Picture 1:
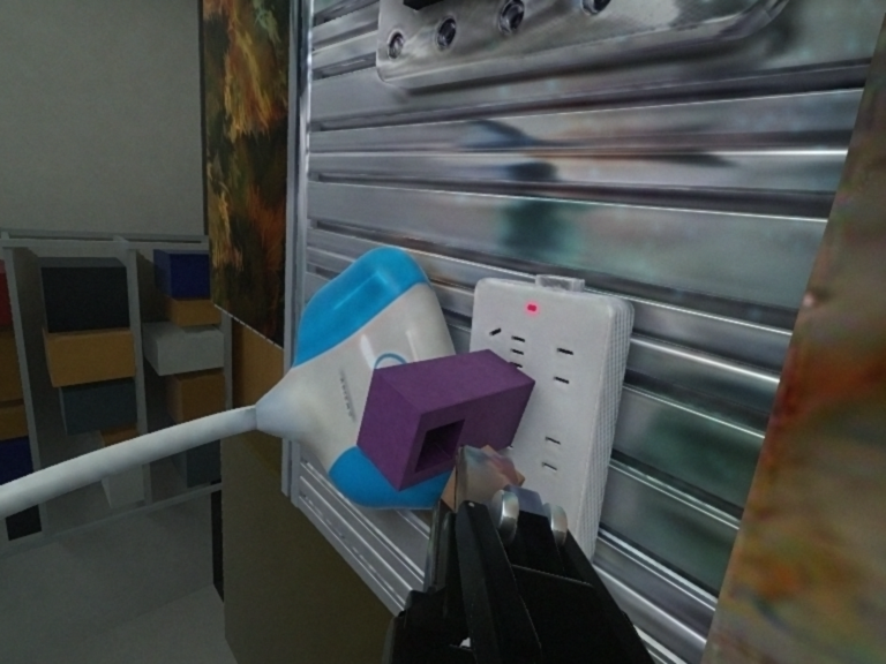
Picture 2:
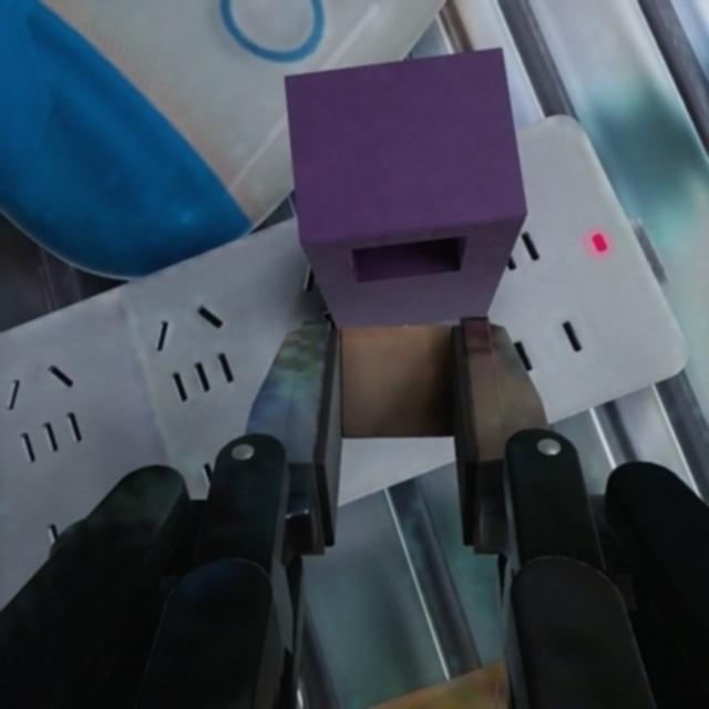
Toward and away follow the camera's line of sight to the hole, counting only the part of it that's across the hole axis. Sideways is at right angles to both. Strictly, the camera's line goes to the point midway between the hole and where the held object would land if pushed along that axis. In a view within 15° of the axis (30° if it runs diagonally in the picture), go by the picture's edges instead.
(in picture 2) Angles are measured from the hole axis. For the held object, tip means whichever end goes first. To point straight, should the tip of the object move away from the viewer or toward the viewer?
away
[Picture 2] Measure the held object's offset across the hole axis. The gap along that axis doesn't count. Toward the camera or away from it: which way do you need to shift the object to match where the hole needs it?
Toward
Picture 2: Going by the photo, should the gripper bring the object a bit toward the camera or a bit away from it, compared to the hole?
A bit toward the camera, 3 mm.
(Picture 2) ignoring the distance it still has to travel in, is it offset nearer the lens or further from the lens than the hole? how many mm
further from the lens, 3 mm
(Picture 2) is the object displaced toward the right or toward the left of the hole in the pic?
toward the left
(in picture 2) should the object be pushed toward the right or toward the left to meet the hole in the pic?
toward the right
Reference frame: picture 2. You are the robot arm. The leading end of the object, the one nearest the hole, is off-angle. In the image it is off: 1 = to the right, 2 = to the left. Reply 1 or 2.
1
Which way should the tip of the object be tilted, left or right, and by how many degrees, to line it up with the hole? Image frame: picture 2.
Left, 5 degrees
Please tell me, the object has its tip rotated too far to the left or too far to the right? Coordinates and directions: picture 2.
Too far to the right.
